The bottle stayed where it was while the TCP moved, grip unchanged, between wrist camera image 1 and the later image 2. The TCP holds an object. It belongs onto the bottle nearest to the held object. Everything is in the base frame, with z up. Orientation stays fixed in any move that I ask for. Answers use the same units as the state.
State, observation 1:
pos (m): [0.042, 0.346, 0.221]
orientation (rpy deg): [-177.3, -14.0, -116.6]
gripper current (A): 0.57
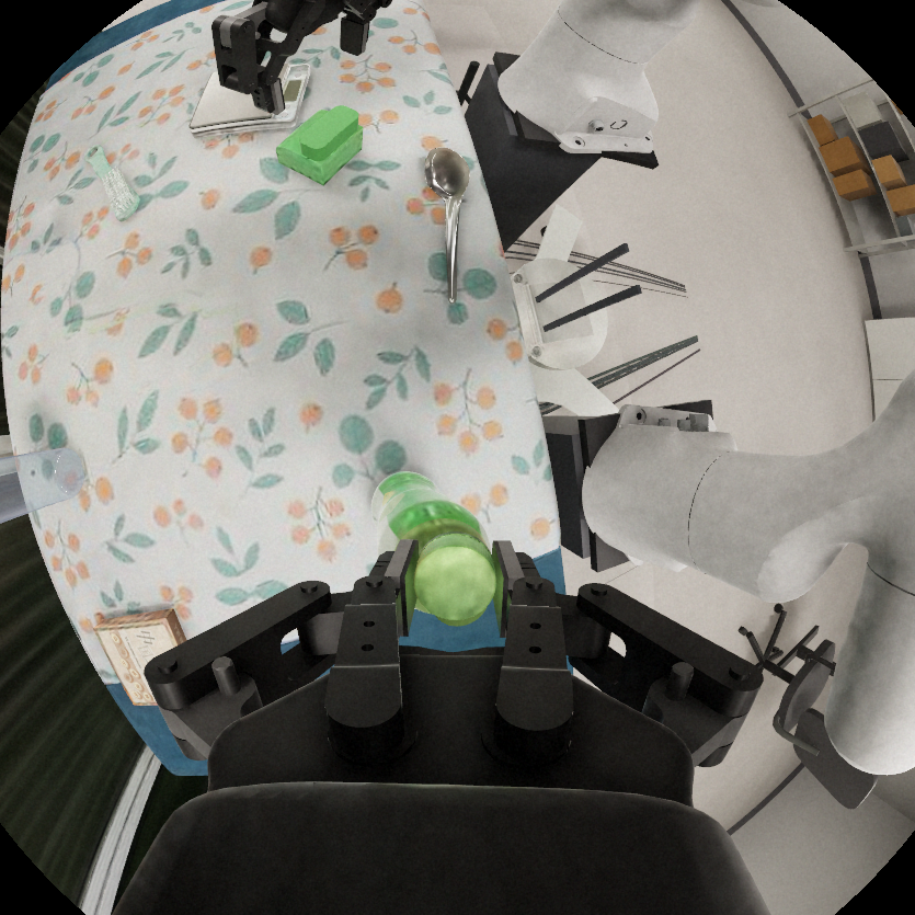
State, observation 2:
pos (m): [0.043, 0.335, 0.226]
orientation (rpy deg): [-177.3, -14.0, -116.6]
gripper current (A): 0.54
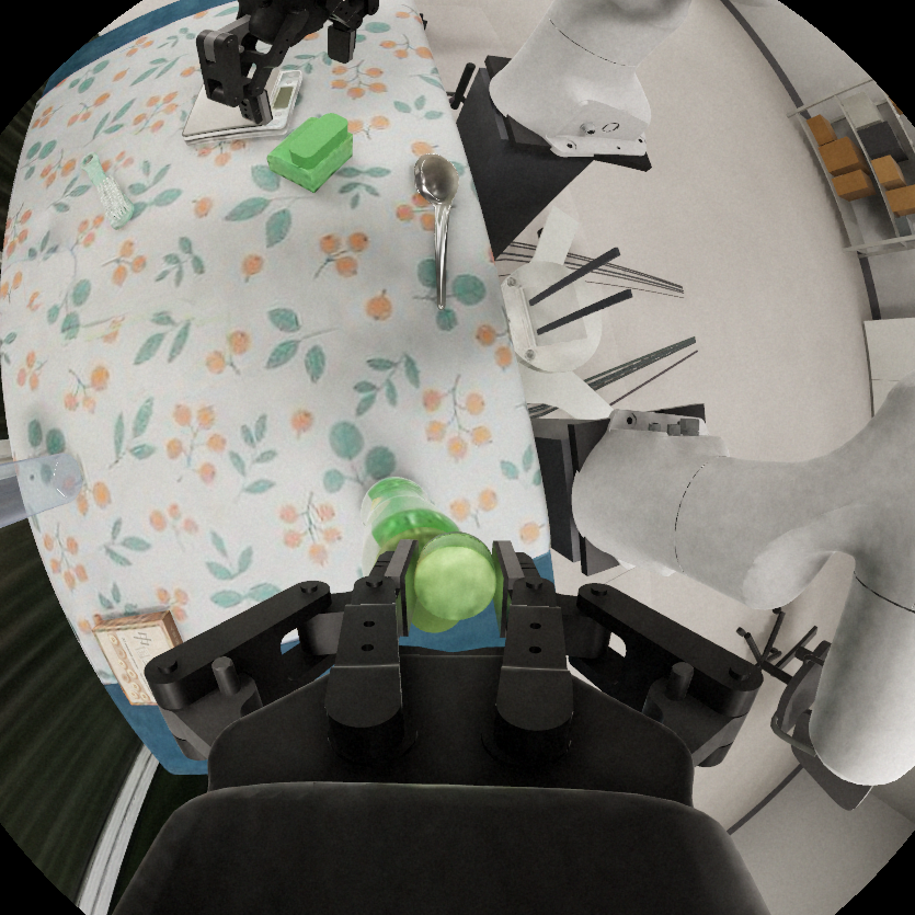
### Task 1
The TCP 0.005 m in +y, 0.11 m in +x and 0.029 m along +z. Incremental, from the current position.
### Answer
[0.110, 0.005, 0.029]
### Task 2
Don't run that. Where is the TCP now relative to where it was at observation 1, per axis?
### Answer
[0.001, -0.011, 0.005]
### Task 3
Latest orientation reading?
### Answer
[-177.3, -14.0, -116.6]
